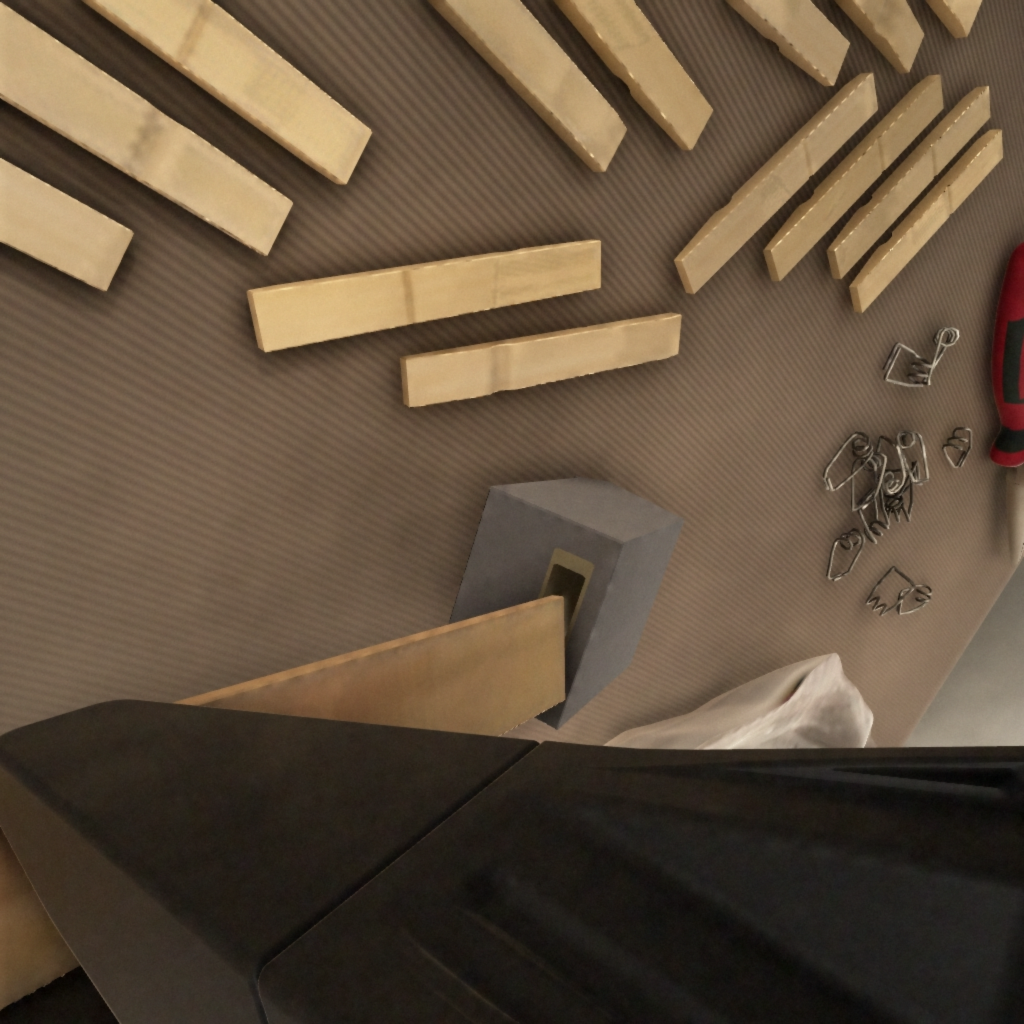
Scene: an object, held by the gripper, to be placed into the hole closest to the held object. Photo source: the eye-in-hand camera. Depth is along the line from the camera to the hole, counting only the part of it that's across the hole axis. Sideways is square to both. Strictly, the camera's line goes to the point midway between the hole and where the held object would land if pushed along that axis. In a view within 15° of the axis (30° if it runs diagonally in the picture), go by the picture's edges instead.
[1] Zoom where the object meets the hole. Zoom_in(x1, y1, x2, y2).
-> zoom_in(310, 460, 660, 810)
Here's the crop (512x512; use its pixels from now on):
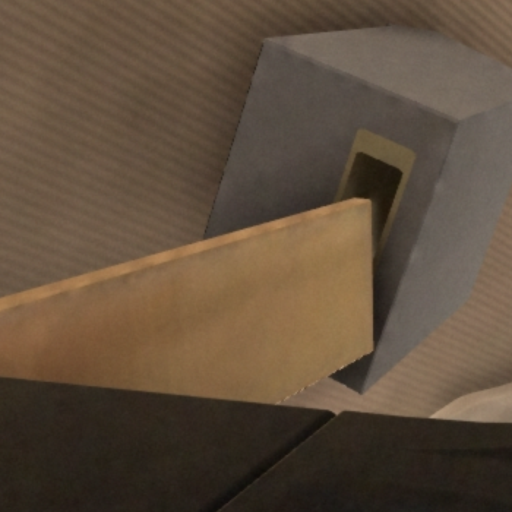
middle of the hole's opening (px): (352, 243)
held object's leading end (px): (363, 274)
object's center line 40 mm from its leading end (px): (153, 361)
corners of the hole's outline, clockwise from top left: (357, 150), (403, 171), (347, 334), (303, 310)
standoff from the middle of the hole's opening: 3.5 mm
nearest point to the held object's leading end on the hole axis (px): (341, 249)
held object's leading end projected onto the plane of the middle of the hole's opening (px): (373, 267)
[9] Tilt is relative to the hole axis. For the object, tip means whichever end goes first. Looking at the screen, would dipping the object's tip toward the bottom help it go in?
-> No
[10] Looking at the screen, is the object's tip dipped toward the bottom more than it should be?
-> Yes
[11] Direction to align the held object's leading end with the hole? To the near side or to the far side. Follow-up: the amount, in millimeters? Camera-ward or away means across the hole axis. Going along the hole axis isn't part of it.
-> far side, 0.9 mm
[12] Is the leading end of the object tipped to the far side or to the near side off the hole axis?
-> near side
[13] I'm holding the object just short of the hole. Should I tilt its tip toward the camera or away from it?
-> Away from the camera.
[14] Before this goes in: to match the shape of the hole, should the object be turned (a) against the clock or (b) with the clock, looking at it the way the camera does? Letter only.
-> b
